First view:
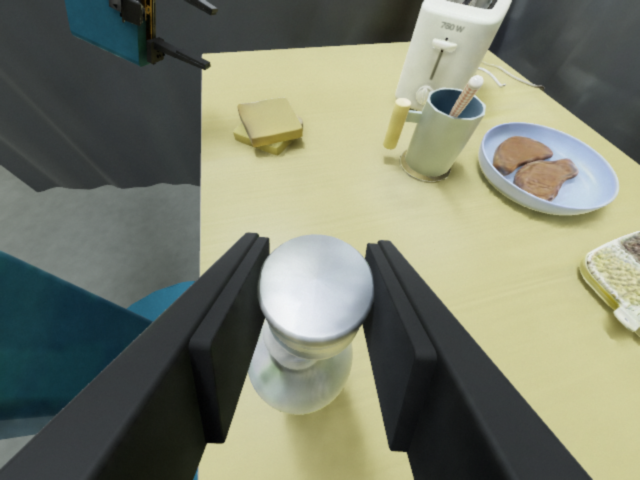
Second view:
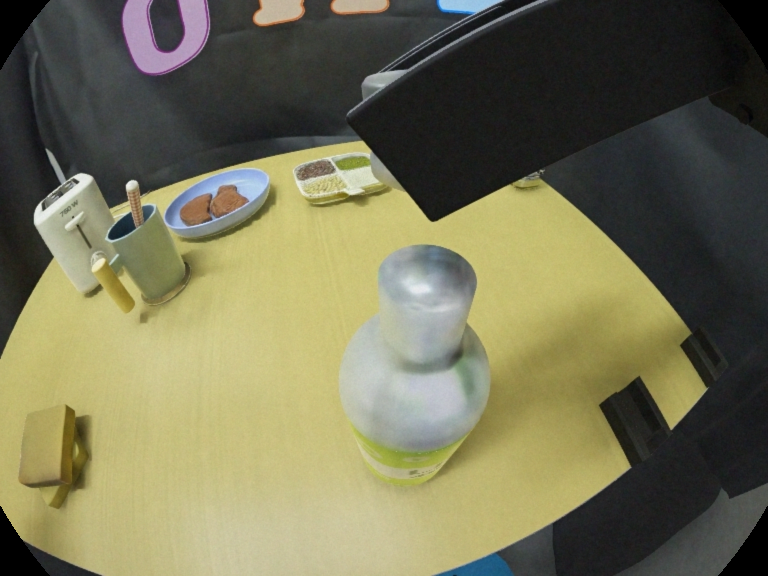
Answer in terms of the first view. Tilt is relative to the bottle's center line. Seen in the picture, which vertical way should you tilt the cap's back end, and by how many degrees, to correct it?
Down, 3°

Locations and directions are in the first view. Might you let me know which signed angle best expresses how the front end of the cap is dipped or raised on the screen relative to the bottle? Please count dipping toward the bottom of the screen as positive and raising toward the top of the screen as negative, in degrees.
+3°

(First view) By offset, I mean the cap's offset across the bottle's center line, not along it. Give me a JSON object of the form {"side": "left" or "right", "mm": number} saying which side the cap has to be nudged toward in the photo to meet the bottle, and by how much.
{"side": "left", "mm": 7}

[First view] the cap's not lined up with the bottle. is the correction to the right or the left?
to the left
